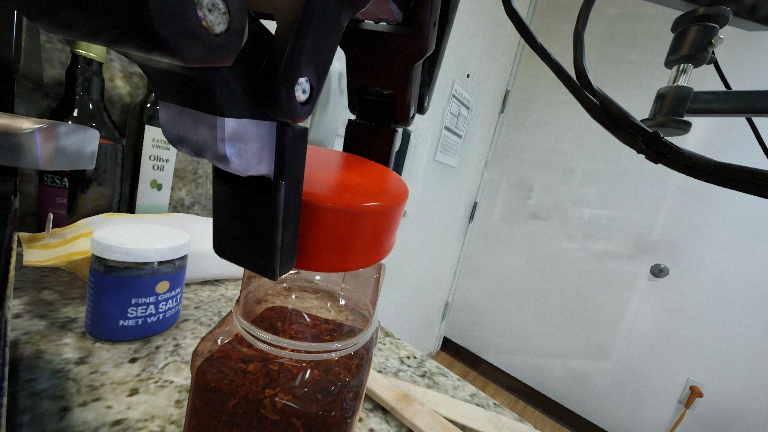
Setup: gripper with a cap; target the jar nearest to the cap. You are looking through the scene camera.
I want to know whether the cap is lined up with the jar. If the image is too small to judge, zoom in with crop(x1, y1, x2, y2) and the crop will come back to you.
crop(180, 80, 510, 410)
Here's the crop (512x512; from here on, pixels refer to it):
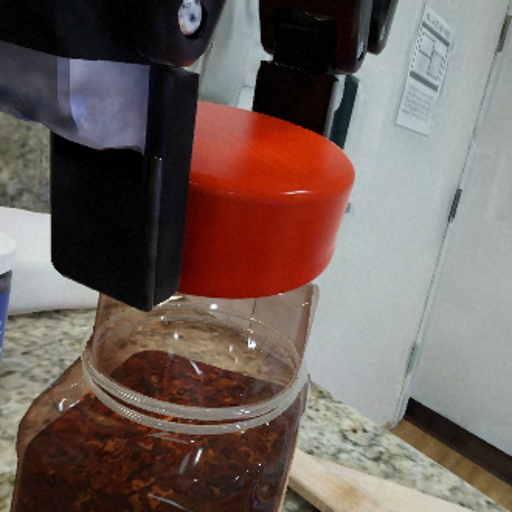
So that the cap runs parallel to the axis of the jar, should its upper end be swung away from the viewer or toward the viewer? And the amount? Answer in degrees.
15 degrees away
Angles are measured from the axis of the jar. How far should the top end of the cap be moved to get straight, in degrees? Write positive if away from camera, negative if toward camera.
+15°
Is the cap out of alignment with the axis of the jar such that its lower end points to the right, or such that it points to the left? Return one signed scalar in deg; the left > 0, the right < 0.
-1
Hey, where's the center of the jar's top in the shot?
[219, 267]
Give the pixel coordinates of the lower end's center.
[217, 224]
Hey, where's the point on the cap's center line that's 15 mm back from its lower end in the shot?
[227, 165]
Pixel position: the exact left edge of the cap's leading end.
[87, 202]
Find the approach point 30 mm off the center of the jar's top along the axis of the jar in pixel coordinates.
[244, 145]
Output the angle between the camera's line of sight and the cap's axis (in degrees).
62
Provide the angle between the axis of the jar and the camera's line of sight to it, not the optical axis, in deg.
72
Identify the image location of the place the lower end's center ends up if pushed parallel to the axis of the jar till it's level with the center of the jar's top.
[208, 269]
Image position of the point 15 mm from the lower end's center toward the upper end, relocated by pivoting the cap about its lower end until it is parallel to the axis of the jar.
[229, 161]
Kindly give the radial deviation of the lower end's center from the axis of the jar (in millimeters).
3.3
